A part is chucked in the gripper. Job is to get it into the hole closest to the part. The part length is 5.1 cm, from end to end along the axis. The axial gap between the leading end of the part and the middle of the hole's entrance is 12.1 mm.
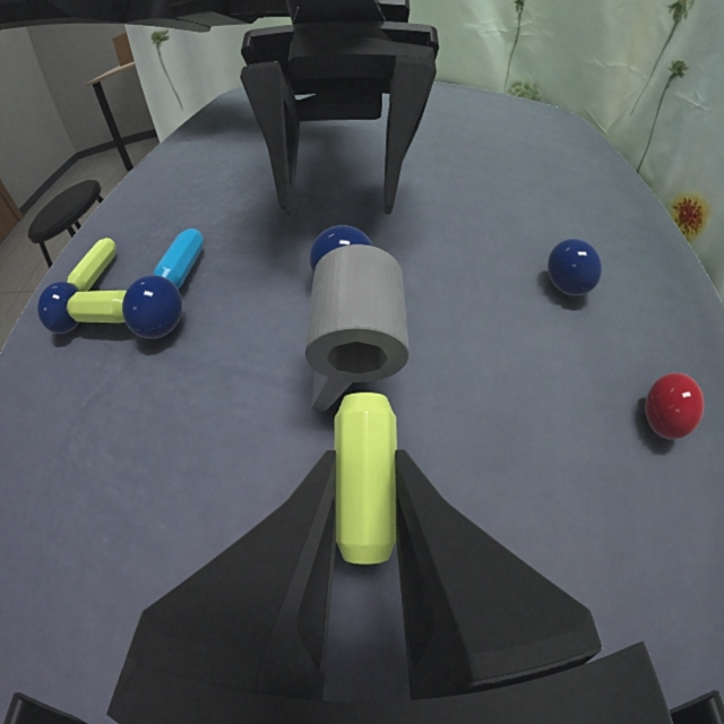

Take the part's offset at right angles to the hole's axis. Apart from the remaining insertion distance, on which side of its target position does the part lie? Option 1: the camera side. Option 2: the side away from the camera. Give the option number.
2
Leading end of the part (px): (365, 397)
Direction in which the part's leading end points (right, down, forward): [-0.01, -0.95, 0.32]

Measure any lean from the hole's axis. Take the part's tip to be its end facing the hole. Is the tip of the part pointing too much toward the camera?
Yes
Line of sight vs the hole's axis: 59°
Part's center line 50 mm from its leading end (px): (366, 555)
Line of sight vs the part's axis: 77°
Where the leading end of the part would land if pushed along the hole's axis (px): (365, 364)
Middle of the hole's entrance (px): (357, 358)
